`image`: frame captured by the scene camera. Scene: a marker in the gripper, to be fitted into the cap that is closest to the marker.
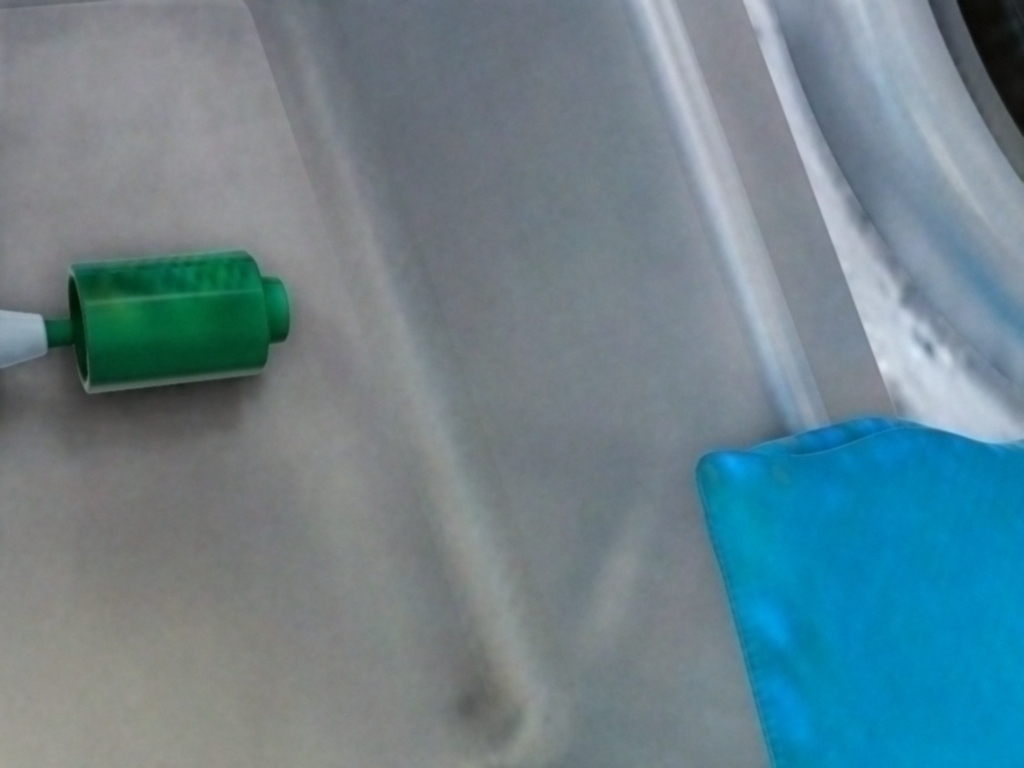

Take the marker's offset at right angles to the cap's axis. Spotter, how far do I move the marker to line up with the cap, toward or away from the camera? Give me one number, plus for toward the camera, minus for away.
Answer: -2.1 mm
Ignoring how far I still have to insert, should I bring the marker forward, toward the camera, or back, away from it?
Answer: I should bring it back.
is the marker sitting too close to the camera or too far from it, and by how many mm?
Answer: too close to the camera, 2.1 mm
